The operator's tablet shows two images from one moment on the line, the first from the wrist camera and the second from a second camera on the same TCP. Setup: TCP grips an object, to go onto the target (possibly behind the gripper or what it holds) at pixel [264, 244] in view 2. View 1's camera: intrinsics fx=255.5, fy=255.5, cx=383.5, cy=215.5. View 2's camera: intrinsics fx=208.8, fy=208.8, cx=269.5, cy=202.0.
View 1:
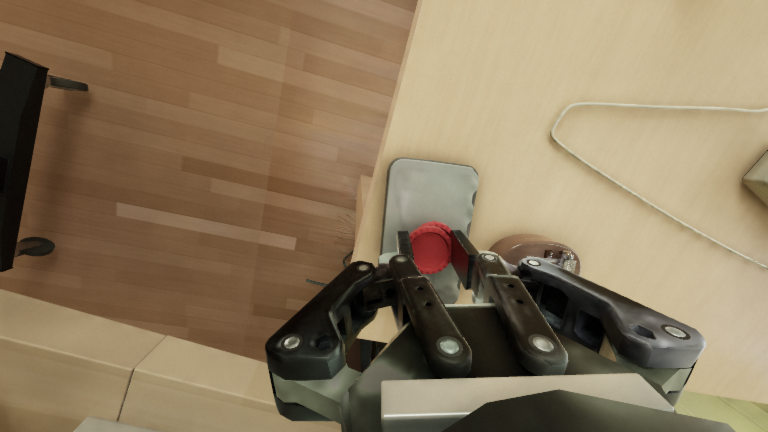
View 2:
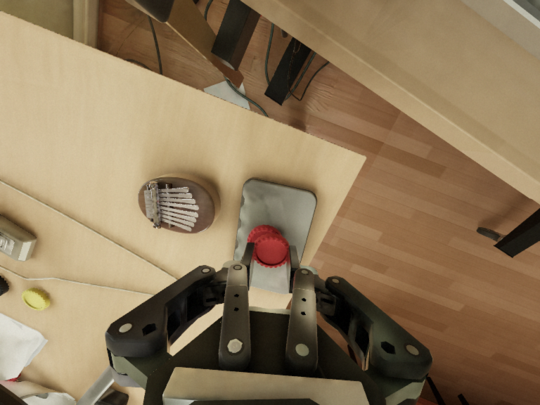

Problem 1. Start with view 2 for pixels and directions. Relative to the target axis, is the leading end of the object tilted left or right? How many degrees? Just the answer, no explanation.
left, 5°
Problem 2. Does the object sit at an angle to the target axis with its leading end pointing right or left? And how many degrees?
left, 5°
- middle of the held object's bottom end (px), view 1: (427, 248)
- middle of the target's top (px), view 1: (434, 245)
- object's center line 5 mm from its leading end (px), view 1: (428, 250)
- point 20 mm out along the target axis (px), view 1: (444, 257)
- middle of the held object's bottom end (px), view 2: (271, 248)
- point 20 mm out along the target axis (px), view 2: (261, 257)
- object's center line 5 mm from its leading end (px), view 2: (271, 252)
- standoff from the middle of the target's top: 5.5 mm
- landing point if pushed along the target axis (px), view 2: (272, 245)
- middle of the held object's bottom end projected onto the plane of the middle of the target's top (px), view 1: (425, 245)
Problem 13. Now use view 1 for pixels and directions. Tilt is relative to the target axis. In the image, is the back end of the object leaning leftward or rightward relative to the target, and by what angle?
Leftward, 5°
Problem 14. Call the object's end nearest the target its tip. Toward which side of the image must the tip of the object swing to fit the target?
Left
